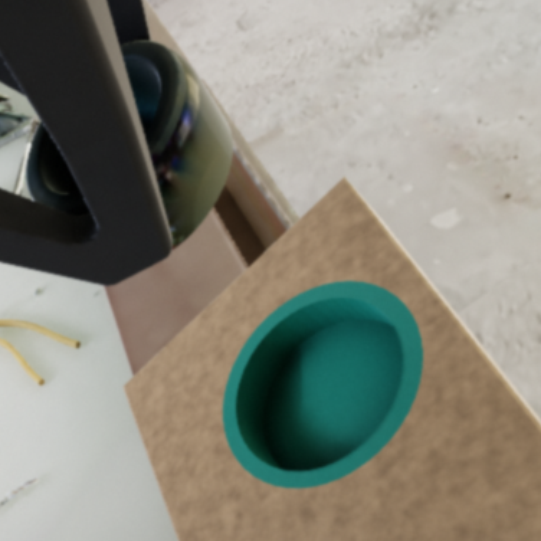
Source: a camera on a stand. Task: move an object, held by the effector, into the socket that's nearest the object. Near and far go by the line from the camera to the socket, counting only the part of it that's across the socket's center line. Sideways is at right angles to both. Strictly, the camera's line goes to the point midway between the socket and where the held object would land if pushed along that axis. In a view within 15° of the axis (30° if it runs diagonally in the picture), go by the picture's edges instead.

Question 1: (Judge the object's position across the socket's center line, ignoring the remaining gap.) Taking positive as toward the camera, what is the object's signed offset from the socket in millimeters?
-29.6 mm

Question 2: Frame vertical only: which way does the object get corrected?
Toward the bottom

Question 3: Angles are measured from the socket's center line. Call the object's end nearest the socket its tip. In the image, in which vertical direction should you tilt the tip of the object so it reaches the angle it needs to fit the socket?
Up

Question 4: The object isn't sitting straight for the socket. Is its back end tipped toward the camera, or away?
Toward
